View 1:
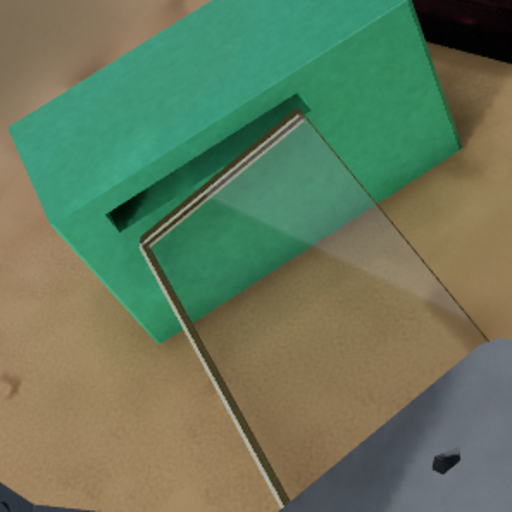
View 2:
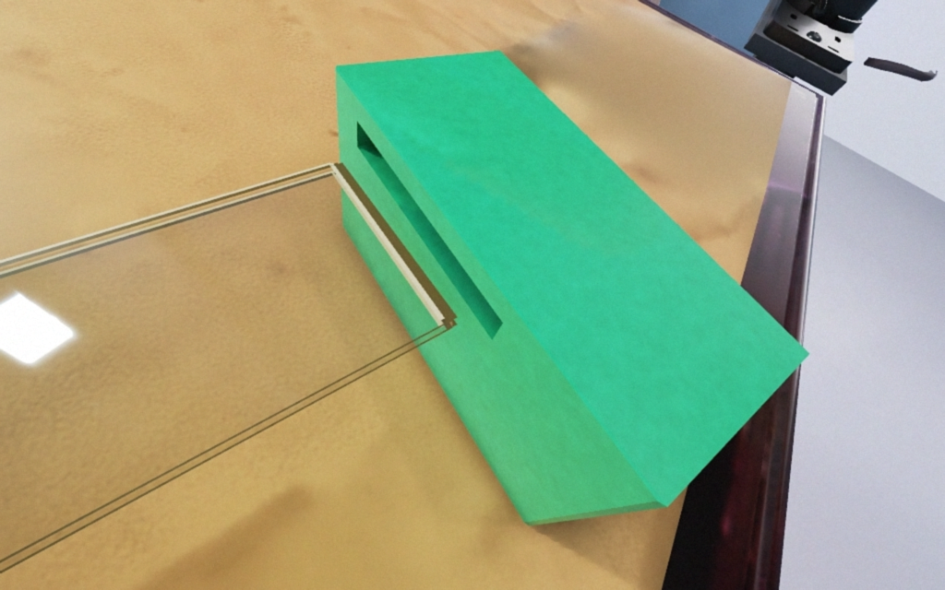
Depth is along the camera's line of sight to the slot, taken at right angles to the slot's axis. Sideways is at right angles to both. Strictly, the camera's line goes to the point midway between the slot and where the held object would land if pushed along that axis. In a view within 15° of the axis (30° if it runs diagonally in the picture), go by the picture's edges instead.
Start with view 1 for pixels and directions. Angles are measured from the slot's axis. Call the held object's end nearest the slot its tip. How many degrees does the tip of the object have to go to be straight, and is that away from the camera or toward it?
6°, away from the camera
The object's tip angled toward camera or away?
toward
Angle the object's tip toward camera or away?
away
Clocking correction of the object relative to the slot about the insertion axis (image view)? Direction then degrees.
CW 11 deg
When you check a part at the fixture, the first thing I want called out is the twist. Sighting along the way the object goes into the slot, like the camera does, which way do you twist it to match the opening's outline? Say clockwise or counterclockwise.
clockwise
